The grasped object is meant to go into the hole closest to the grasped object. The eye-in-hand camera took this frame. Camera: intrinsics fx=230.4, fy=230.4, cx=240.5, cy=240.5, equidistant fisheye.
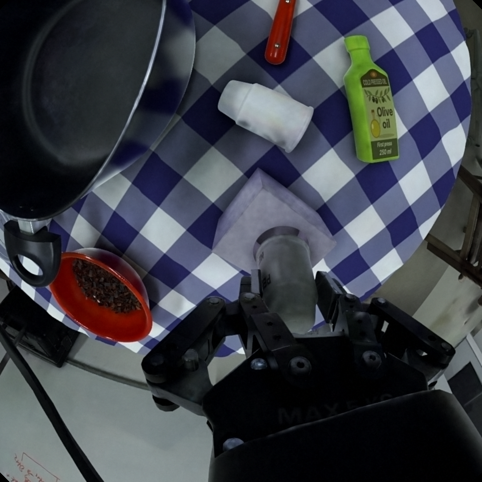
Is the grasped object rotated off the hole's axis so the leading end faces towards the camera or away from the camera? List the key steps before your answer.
If it were straight, the grasped object would be seen about 36° from end-on
It's seen about 39° from end-on
Its tail end leans 39 - 36 = 3° away from the camera, so its leading end points towards the camera
So: Towards
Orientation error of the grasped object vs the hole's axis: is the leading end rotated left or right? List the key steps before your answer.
Leading end at x=283, y=256
50 mm back along its center line: x=289, y=302
If it were straight, that would be at x=292, y=299
The difference has a component of 3.4 px left
At about 1.49 px/mm, that's 3.4 / 1.49 = 2.3 mm
Its tail end leans asin(2.3 / 50) = 3° that way, so its leading end points right
So: Right
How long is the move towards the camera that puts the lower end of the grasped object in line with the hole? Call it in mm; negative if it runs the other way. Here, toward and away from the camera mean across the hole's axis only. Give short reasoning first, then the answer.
Leading end at x=283, y=256, hole at x=281, y=251
Gap along the axis ≈ 1.9 mm
Pushed straight in, it lands at x=282, y=255
Its miss has a component of 4.3 px away from the camera
Scale that way ≈ 0.97 px/mm
Offset = 4.3 / 0.97 = 4.4 mm
So: 4.4
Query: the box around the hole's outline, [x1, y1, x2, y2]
[253, 225, 309, 273]
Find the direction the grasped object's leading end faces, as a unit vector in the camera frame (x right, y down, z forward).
[0.05, -0.56, 0.82]
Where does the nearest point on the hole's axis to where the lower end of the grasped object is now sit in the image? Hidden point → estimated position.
x=281, y=252
